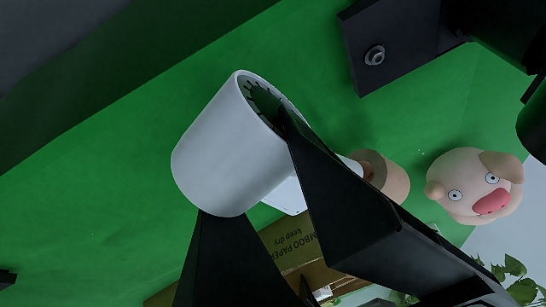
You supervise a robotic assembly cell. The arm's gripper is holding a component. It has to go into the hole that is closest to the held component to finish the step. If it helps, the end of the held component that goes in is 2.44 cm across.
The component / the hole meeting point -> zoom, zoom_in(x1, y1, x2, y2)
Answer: zoom_in(310, 120, 410, 220)
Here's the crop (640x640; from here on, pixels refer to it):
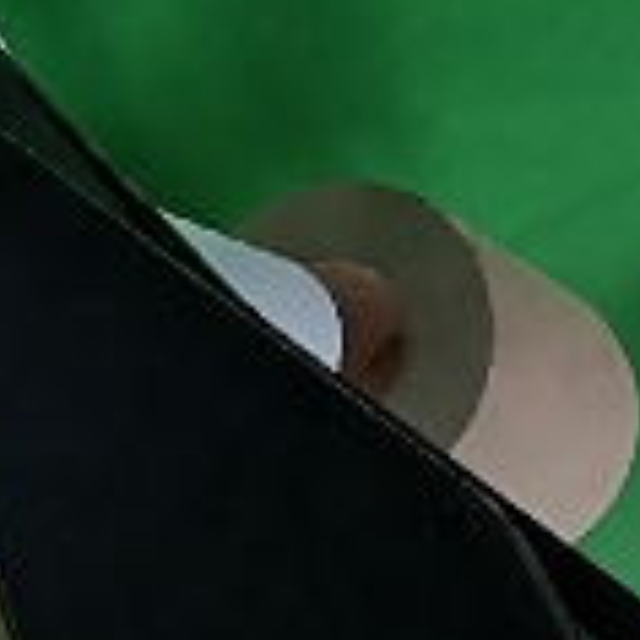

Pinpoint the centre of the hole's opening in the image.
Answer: (323, 344)

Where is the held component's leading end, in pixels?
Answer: (259, 344)

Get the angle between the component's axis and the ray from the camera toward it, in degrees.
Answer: 24 degrees

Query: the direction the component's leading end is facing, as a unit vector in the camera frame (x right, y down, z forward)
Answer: [0.63, 0.18, 0.75]

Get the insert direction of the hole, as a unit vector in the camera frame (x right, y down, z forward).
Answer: [0.71, 0.28, 0.65]

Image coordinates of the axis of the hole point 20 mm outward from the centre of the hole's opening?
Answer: (253, 311)

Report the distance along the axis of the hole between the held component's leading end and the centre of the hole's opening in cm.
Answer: 1.58 cm

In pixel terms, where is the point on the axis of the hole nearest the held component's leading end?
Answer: (268, 318)

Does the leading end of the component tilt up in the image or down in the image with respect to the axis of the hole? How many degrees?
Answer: up, 3 degrees

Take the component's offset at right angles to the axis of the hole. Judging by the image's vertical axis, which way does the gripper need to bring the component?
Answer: Up

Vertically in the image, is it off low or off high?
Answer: Low
